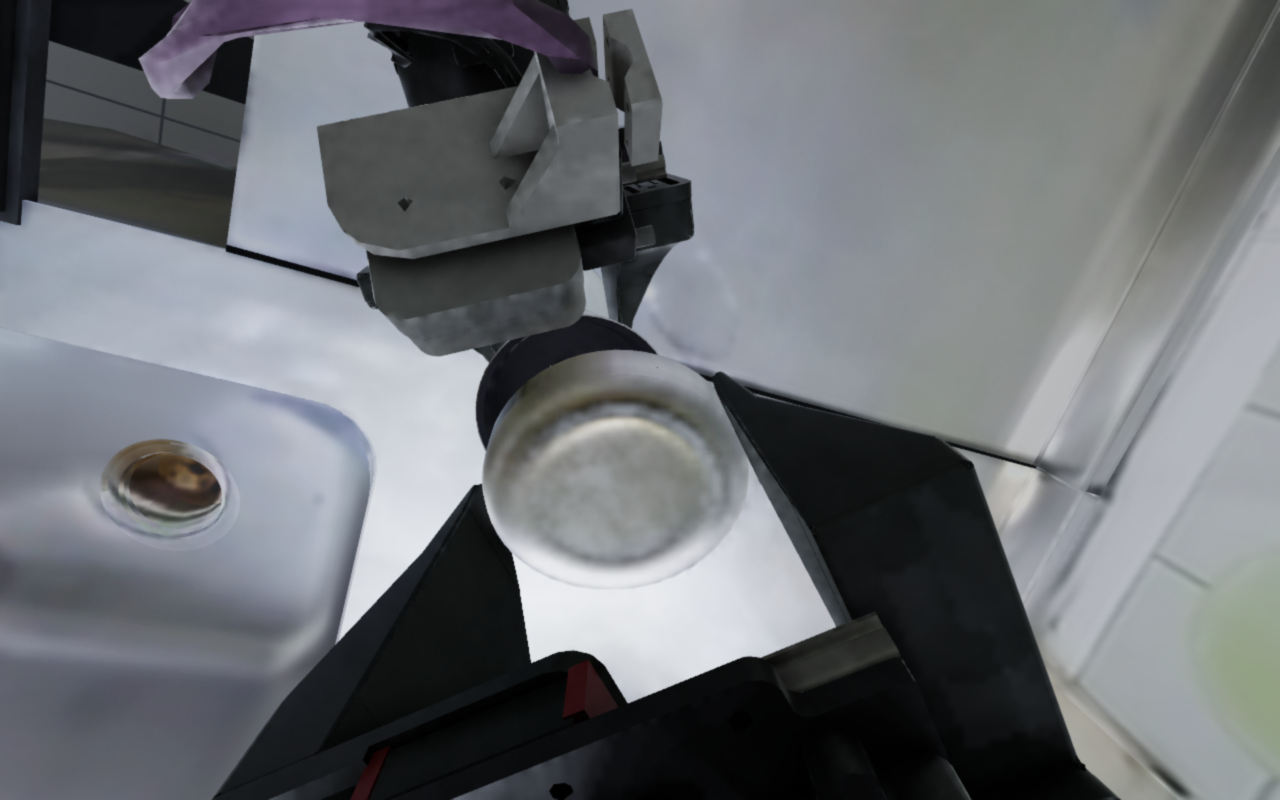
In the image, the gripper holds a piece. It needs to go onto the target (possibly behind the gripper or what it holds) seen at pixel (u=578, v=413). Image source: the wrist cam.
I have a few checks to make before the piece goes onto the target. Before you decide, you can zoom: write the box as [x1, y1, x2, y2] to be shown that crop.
[330, 220, 800, 690]
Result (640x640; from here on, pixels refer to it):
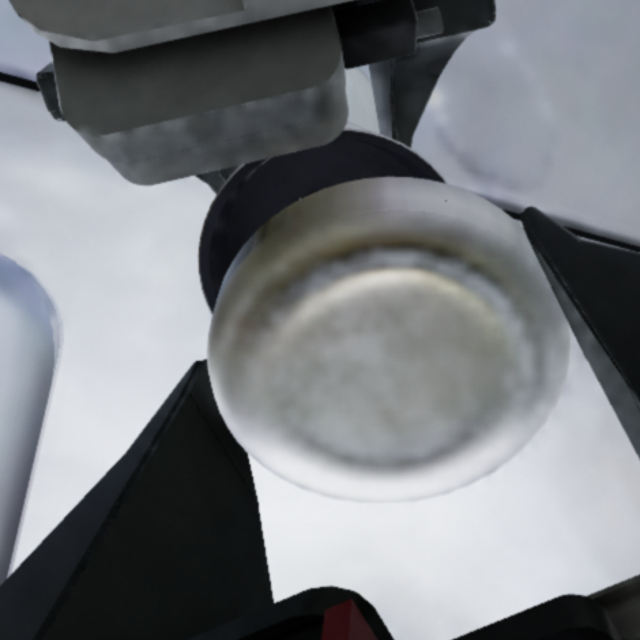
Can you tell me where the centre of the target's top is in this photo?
(337, 263)
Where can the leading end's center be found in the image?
(389, 335)
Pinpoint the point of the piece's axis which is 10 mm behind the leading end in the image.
(393, 366)
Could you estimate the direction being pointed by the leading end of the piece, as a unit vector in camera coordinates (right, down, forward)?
[-0.09, -0.47, 0.88]
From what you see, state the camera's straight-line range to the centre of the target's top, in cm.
19.2 cm
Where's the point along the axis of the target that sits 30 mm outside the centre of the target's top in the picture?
(349, 314)
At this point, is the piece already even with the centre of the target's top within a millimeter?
no
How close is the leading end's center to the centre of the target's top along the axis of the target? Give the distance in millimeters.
38 mm
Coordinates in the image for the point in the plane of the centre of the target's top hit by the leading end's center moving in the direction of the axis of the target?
(368, 267)
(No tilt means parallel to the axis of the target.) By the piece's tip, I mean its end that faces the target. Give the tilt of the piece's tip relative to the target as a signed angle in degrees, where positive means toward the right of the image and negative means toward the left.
+6.1°
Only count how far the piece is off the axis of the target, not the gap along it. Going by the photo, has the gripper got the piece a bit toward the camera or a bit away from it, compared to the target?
A bit away from the camera, 3 mm.
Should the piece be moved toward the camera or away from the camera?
toward the camera
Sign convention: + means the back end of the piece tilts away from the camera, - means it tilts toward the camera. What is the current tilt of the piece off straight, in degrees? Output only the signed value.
+8.5
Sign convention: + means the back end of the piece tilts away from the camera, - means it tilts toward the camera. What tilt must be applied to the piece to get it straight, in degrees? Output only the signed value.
-8.5
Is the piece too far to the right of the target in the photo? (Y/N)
Y
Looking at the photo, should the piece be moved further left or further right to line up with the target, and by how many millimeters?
Further left, 6 mm
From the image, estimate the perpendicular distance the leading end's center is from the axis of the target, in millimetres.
7
